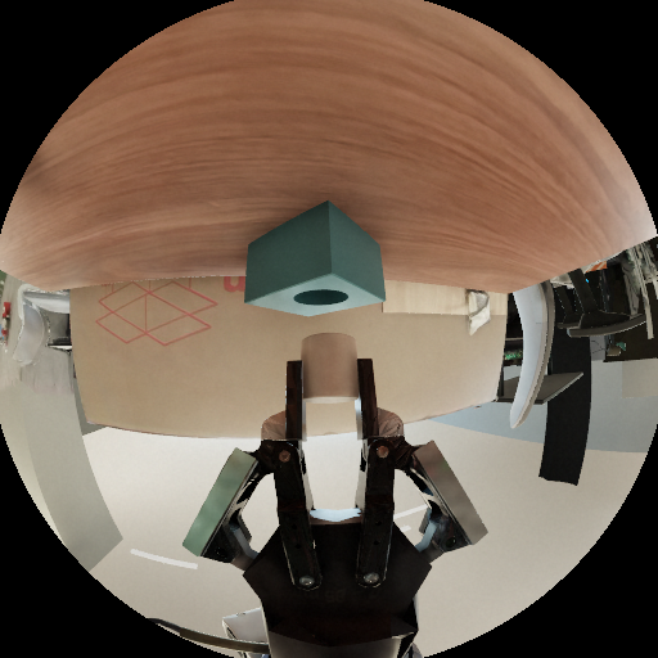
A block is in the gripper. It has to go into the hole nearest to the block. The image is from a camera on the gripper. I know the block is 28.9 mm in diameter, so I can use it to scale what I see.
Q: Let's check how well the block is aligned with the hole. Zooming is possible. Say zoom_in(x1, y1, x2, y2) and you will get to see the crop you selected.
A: zoom_in(240, 240, 400, 400)
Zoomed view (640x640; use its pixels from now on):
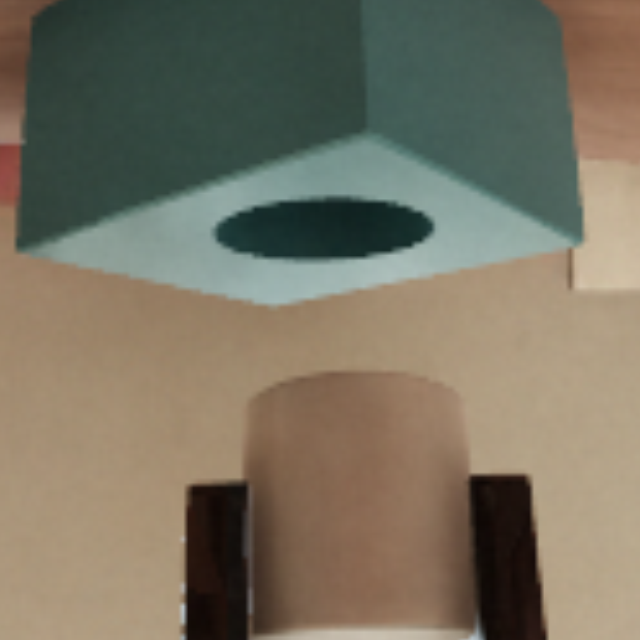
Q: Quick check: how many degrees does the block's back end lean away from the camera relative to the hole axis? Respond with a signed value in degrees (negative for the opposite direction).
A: -15
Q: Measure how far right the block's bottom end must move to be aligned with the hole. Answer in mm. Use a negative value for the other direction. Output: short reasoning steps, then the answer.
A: Leading end at (354, 412), hole at (324, 232)
Gap along the axis ≈ 25.1 mm
Pushed straight in, it lands at (347, 223)
Its miss has a component of 23.1 px right
Scale that way ≈ 7.41 px/mm
Offset = 23.1 / 7.41 = 3.1 mm
Answer: -3.1
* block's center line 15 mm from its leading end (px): (358, 525)
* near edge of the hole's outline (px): (321, 197)
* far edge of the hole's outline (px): (326, 260)
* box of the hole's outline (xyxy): [213, 197, 435, 261]
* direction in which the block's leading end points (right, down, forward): [-0.03, -0.92, 0.40]
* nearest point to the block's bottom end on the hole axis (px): (331, 415)
